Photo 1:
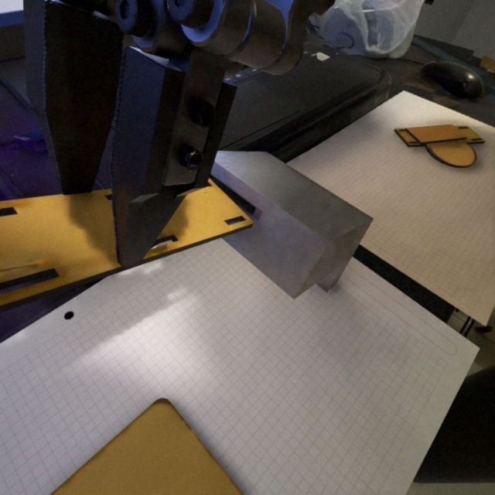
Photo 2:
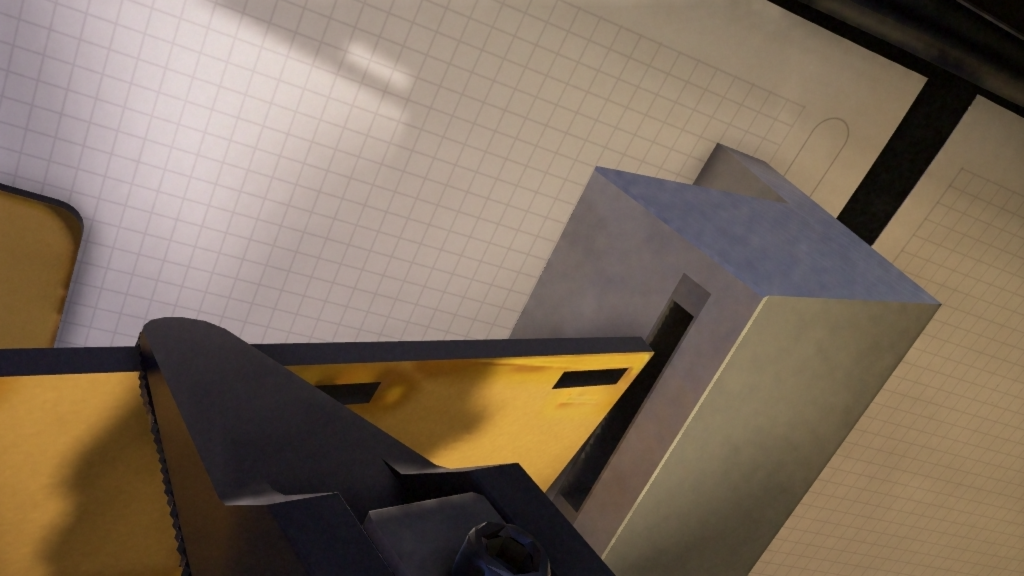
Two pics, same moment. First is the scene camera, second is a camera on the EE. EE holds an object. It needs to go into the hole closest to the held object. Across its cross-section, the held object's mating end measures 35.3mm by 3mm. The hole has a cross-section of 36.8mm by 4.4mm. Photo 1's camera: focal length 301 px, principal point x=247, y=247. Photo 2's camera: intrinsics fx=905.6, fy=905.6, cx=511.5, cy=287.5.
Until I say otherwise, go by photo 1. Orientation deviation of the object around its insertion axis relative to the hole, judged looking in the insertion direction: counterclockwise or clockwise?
clockwise
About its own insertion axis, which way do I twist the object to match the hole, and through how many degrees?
Counterclockwise, through 9 degrees.
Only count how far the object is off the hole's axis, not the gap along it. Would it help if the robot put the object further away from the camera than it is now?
Yes
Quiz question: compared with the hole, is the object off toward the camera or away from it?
Toward it
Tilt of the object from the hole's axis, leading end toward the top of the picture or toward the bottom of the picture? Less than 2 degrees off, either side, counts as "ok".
ok
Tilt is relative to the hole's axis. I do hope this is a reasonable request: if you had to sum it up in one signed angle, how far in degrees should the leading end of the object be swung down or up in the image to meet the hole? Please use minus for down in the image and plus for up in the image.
-2°
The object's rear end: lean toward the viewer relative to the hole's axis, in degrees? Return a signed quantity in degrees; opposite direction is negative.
0
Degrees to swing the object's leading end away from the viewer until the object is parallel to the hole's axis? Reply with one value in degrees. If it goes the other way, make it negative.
0
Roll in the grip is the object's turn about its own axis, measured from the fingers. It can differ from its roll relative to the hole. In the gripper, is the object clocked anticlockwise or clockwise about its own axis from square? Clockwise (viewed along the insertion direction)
Clockwise
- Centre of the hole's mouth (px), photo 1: x=228, y=192
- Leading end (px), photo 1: x=230, y=201
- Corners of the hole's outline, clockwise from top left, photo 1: x=206, y=171, x=256, y=207, x=252, y=215, x=204, y=178
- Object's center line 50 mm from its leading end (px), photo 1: x=143, y=220
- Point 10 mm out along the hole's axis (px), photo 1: x=215, y=194
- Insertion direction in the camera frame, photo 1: [0.62, -0.23, 0.75]
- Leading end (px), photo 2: x=584, y=427
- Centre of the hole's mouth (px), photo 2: x=622, y=410
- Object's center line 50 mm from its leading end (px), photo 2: x=281, y=465
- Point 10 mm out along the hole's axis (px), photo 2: x=578, y=415
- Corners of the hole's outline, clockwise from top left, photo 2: x=672, y=298, x=694, y=316, x=576, y=513, x=559, y=493
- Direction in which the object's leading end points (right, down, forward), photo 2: [0.72, 0.02, 0.69]
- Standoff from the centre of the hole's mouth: 3.1 mm
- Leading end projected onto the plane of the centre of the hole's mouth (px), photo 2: x=598, y=426
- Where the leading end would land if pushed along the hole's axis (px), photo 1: x=234, y=201
